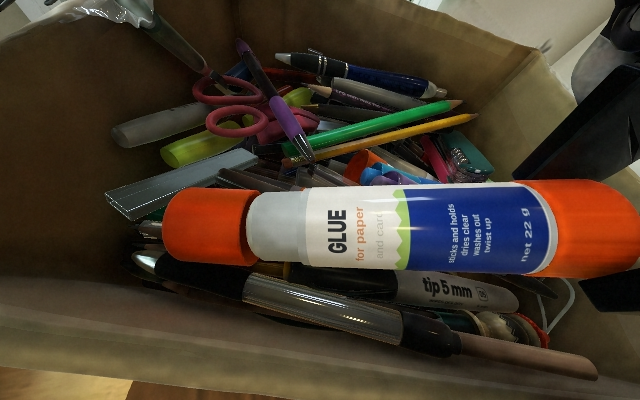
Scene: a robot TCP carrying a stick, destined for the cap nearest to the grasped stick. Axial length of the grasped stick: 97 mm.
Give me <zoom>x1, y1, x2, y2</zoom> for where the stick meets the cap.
<zoom>90, 0, 450, 360</zoom>
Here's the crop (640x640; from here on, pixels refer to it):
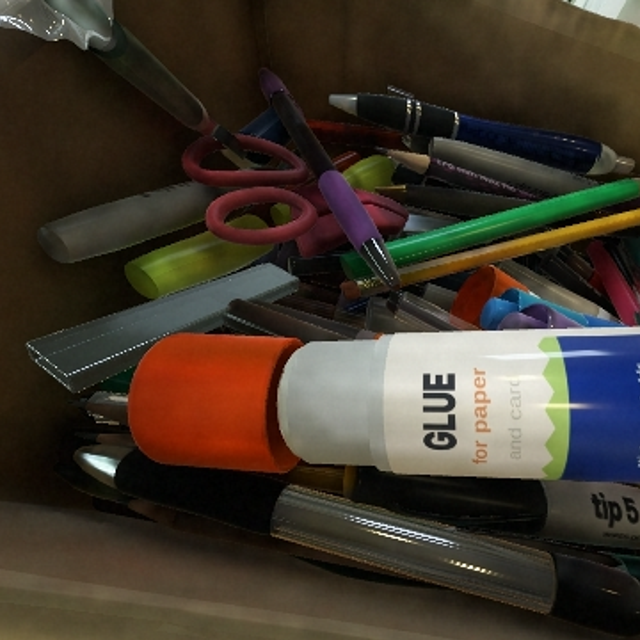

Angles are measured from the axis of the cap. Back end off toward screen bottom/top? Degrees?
Toward screen top, 3.0°

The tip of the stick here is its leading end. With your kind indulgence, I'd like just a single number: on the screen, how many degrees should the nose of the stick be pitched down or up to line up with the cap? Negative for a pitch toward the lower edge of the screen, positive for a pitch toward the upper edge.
+3.0°

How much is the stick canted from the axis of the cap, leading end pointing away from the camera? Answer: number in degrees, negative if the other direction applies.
7.2

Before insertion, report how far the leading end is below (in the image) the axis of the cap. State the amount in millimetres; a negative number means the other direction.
-0.6
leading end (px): (303, 401)
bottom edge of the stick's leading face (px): (301, 457)
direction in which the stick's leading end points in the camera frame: [-0.98, 0.04, 0.19]
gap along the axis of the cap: 2.4 mm
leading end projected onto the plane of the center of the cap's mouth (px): (292, 400)
